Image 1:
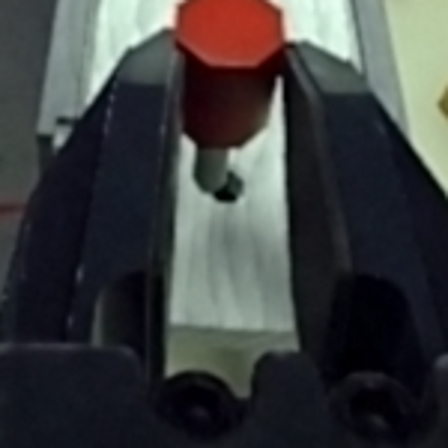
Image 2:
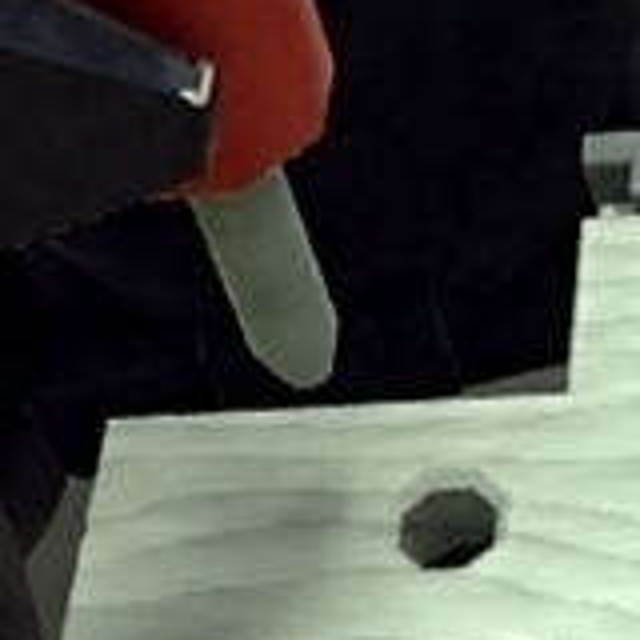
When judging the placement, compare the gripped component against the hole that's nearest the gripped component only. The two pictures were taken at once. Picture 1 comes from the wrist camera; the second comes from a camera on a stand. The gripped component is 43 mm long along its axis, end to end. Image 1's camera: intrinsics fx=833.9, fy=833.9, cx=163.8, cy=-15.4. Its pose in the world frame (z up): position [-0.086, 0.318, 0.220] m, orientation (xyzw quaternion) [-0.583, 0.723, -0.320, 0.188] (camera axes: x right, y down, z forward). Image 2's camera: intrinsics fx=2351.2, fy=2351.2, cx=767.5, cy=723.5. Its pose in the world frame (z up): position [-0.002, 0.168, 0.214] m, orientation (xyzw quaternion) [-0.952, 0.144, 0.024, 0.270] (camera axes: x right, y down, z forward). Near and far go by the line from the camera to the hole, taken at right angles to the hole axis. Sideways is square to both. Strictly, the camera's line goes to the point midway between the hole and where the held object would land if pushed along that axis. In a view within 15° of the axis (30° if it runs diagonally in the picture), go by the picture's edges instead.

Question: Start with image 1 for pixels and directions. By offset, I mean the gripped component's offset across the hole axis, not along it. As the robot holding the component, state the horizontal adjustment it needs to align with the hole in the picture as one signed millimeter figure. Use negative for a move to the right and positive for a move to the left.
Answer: -3 mm

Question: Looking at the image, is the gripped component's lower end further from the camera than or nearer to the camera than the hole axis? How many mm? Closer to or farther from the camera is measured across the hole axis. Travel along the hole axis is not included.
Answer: 9 mm nearer
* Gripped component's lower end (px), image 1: (207,187)
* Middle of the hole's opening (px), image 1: (226,183)
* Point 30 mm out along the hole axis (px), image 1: (255,89)
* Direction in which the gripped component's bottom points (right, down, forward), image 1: [-0.04, 0.70, 0.72]
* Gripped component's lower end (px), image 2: (309,373)
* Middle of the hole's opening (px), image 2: (445,520)
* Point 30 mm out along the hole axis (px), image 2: (325,231)
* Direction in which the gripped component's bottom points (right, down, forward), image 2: [0.11, 0.56, 0.82]
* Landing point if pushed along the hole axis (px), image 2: (352,467)
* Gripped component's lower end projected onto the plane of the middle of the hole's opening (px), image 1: (199,217)

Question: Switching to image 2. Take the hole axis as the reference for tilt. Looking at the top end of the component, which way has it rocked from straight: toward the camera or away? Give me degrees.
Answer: Away from the camera, 3°

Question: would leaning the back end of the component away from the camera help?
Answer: no
